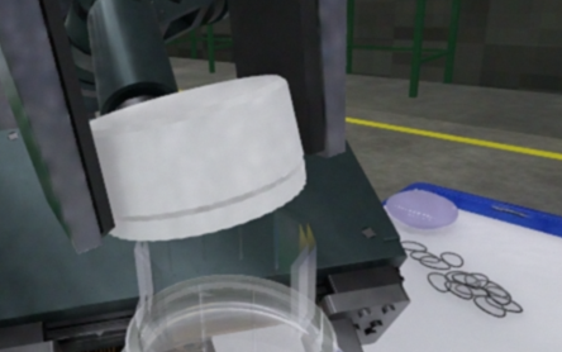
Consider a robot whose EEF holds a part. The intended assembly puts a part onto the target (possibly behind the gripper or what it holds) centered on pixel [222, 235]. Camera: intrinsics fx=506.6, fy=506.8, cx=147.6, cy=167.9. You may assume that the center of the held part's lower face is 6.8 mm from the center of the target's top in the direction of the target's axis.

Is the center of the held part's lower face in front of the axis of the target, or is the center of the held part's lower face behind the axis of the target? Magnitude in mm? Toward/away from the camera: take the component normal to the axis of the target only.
2.8 mm behind

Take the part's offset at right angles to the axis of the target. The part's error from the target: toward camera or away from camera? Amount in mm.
Away from camera, 2.8 mm.

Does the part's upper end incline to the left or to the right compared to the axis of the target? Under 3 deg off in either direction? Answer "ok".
Left

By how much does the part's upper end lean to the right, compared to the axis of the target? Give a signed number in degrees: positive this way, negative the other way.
-10

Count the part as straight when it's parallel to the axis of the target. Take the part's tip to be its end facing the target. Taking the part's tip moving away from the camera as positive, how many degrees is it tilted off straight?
-7°
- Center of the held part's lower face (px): (201, 197)
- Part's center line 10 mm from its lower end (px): (188, 146)
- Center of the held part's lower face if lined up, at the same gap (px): (220, 202)
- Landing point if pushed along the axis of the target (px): (203, 229)
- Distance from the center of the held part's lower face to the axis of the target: 4.4 mm
